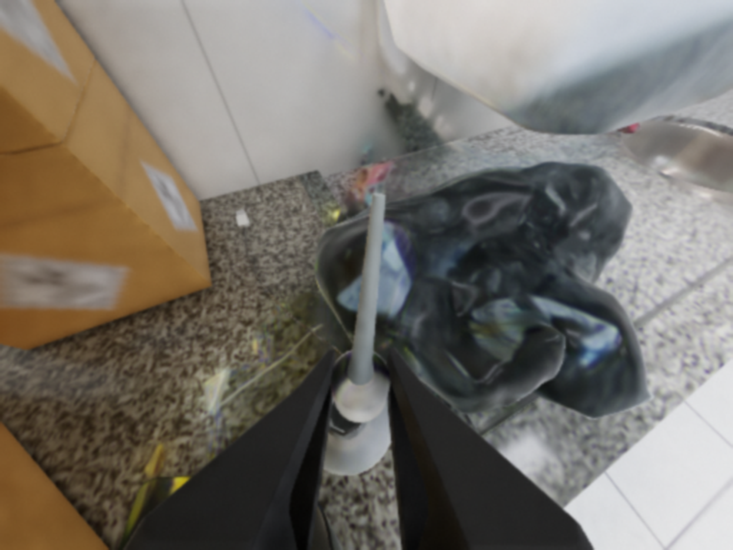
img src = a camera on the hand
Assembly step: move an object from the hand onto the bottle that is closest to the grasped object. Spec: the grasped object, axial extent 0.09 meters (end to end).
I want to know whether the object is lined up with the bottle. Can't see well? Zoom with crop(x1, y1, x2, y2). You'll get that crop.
crop(260, 270, 450, 460)
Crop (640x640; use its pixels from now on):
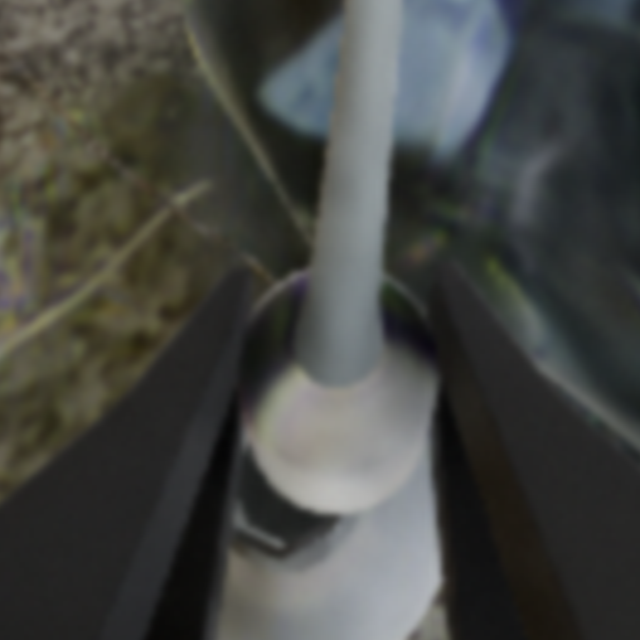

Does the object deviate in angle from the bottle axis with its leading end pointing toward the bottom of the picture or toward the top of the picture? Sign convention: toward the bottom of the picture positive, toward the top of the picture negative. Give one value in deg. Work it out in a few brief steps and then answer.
Leading end at (338, 410)
50 mm back along its center line: (339, 226)
If it were straight, that would be at (333, 335)
The difference has a component of 111.5 px toward the top of the picture
At about 11.26 px/mm, that's 111.5 / 11.26 = 9.9 mm
Its rear end leans asin(9.9 / 50) = 11° that way, so its leading end points toward the bottom of the picture
So: +11

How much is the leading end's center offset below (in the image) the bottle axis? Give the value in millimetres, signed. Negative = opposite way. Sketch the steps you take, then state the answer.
Leading end at (338, 410), bottle at (281, 473)
Gap along the axis ≈ 4.6 mm
Pushed straight on, it lands at (338, 414)
Its miss has a component of 58.8 px toward the top of the picture
Scale that way ≈ 8.01 px/mm
Offset = 58.8 / 8.01 = 7.3 mm
So: -7.3

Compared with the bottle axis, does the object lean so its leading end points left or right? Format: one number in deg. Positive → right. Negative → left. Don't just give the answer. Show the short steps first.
Leading end at (338, 410)
50 mm back along its center line: (339, 226)
If it were straight, that would be at (333, 335)
The difference has a component of 4.2 px right
At about 11.06 px/mm, that's 4.2 / 11.06 = 0.4 mm
Its rear end leans asin(0.4 / 50) = 0° that way
So: 0
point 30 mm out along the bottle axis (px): (262, 455)
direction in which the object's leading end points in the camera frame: [-0.02, 0.70, 0.72]
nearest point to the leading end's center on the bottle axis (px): (279, 471)
